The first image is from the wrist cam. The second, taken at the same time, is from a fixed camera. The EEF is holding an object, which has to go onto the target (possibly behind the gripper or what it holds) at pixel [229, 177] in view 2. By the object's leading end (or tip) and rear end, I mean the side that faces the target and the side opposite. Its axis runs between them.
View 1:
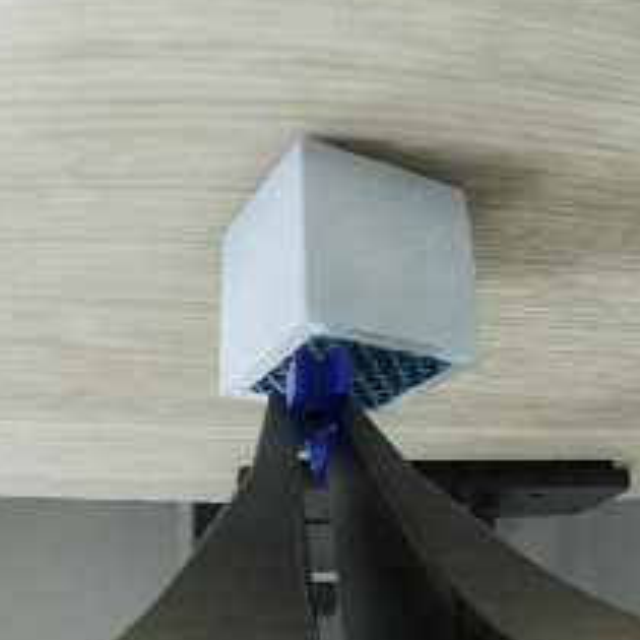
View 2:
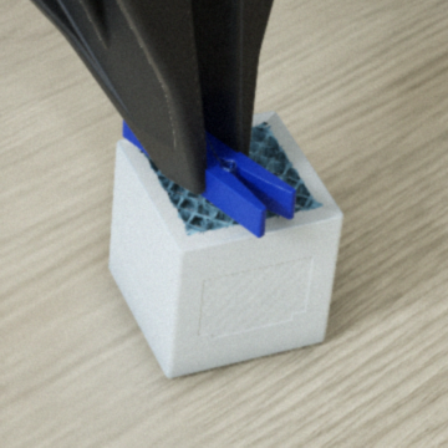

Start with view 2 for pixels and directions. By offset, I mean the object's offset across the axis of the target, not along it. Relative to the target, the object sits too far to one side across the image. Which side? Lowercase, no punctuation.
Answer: left
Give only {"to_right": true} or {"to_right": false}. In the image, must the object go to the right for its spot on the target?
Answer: {"to_right": true}
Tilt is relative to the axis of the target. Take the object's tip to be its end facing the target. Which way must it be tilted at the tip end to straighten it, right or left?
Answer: left
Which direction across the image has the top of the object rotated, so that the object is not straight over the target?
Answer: Left
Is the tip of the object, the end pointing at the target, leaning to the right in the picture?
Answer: Yes
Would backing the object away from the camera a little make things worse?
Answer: No
